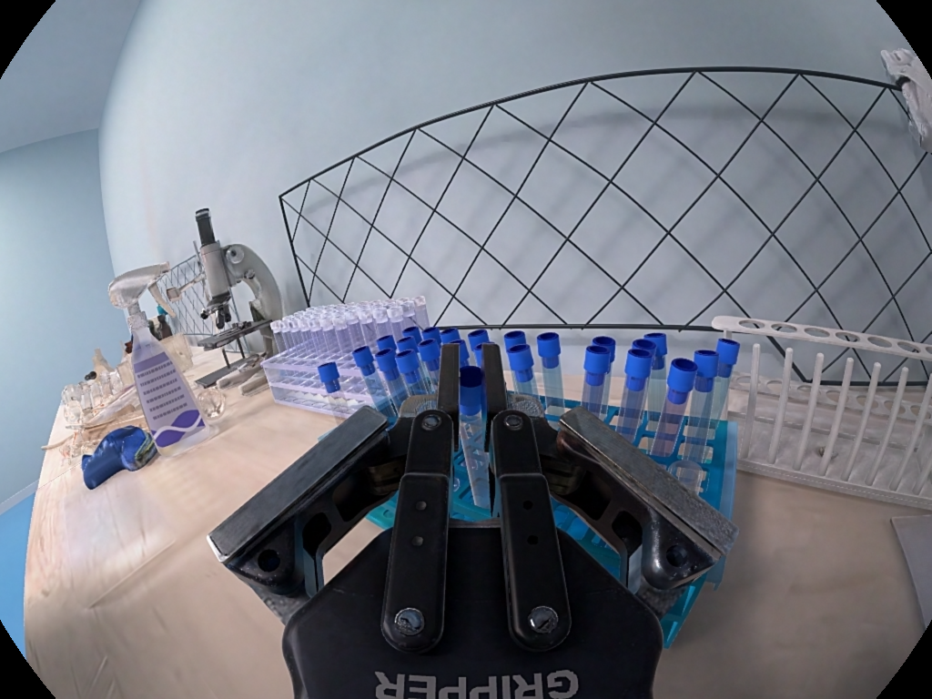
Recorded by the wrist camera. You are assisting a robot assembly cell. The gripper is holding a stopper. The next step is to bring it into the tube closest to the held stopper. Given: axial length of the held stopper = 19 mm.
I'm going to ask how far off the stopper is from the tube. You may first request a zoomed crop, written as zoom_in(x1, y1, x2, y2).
zoom_in(410, 330, 510, 430)
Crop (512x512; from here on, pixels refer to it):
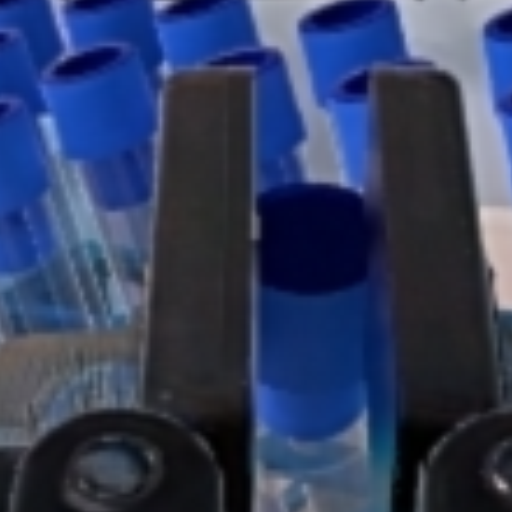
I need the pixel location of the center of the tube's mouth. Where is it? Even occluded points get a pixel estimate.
(309, 442)
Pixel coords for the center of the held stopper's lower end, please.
(308, 403)
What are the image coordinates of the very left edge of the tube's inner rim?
(252, 452)
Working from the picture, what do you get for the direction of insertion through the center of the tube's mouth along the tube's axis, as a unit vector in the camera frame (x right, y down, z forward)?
[0.16, 0.93, 0.32]
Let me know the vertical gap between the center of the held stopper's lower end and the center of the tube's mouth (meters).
0.0039
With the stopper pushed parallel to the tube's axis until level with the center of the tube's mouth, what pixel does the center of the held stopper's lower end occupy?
(315, 443)
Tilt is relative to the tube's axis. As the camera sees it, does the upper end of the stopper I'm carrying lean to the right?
Yes
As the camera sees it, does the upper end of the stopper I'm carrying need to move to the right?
No
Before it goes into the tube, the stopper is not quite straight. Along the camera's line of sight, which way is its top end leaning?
Toward the camera
